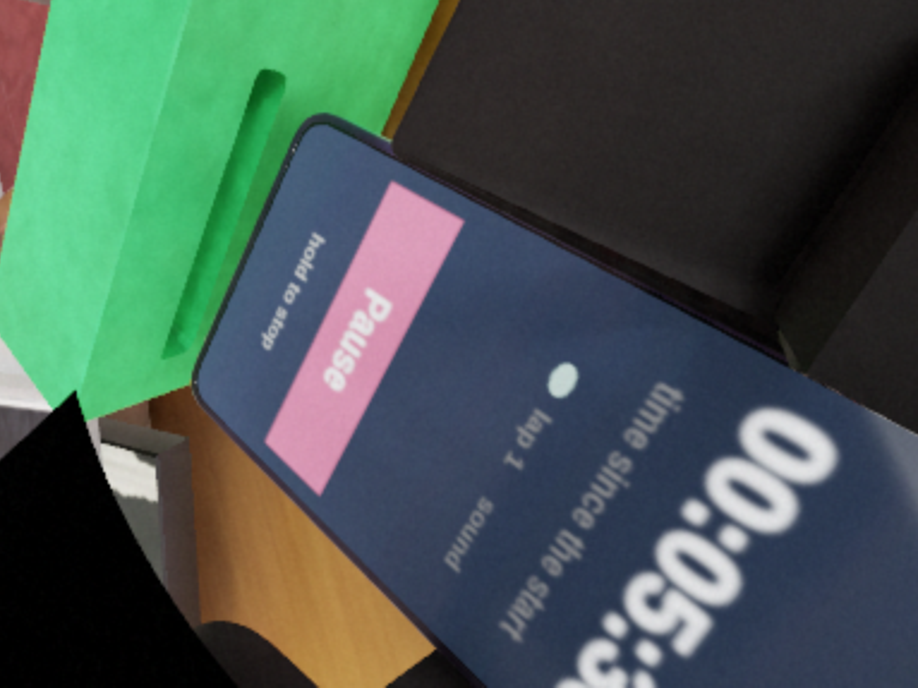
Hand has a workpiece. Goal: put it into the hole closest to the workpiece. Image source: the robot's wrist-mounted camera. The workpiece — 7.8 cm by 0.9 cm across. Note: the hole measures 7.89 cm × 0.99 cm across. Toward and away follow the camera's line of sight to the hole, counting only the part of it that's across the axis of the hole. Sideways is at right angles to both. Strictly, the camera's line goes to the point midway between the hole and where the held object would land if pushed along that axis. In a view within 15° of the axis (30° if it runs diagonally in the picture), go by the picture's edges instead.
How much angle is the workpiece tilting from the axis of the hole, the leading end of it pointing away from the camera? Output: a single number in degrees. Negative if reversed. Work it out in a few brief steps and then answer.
If it were straight, the workpiece would be seen about 56° from end-on
It's seen about 54° from end-on
Its rear end leans 56 - 54 = 2° closer to the camera, so its leading end points farther from the camera
=> 2
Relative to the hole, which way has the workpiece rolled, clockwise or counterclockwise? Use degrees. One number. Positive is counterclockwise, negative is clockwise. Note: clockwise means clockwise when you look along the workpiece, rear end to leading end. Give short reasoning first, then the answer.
Across its leading end, its midline runs from (196, 376) to (311, 117)
Matched to the hole, that would run from (211, 372) to (298, 113)
So it's rolled about 8° clockwise
=> -8
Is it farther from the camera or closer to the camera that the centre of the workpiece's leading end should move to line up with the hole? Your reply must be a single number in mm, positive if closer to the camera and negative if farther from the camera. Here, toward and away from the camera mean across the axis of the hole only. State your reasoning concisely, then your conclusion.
Leading end at (250, 254), hole at (220, 227)
Gap along the axis ≈ 8.0 mm
Pushed straight in, it lands at (230, 237)
Its miss has a component of 13.6 px farther from the camera
Scale that way ≈ 2.52 px/mm
Offset = 13.6 / 2.52 = 5.4 mm
=> 5.4
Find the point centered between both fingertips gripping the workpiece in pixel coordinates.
(587, 494)
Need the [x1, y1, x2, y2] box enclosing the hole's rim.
[161, 68, 286, 358]
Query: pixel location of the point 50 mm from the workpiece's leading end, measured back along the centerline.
(416, 378)
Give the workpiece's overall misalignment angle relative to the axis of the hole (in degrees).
3 degrees
